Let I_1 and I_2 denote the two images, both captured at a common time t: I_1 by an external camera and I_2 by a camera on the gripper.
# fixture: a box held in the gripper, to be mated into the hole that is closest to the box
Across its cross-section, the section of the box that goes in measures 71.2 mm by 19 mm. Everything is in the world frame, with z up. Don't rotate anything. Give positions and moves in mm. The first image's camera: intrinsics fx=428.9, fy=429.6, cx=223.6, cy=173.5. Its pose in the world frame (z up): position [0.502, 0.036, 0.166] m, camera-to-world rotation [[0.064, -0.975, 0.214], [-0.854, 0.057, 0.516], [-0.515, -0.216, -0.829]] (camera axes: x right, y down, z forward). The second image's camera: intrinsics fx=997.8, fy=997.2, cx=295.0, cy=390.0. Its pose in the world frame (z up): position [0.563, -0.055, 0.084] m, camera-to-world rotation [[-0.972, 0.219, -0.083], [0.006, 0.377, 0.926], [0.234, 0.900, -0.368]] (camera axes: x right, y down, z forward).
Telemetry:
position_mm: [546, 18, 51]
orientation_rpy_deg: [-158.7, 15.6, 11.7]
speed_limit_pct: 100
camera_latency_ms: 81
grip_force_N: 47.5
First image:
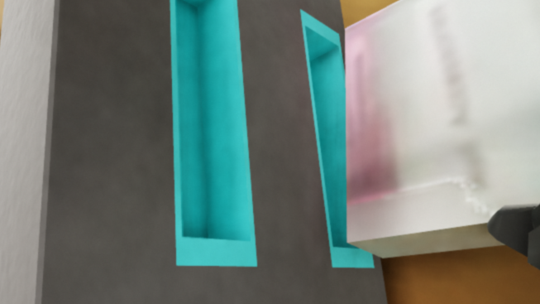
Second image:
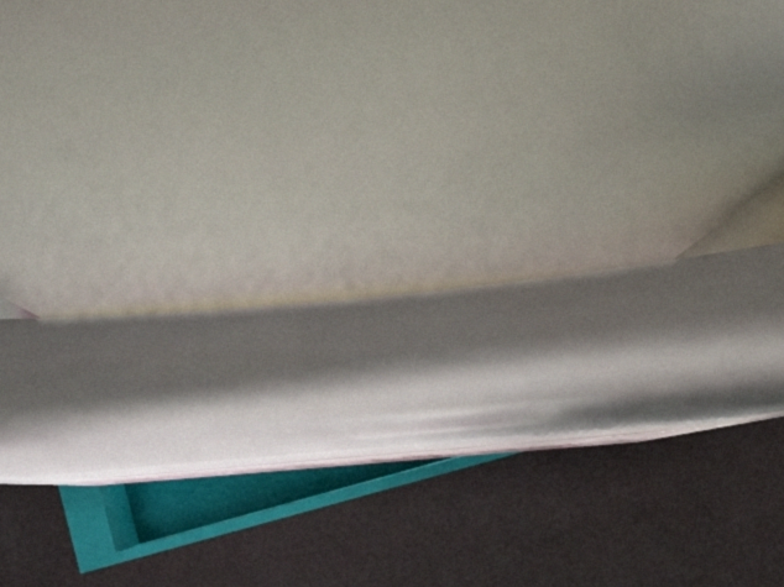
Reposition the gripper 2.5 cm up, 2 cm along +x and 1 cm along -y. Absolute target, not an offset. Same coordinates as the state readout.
[566, 8, 76]

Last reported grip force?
47.5 N

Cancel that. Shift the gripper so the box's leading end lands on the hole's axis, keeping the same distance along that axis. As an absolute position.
[549, 19, 53]
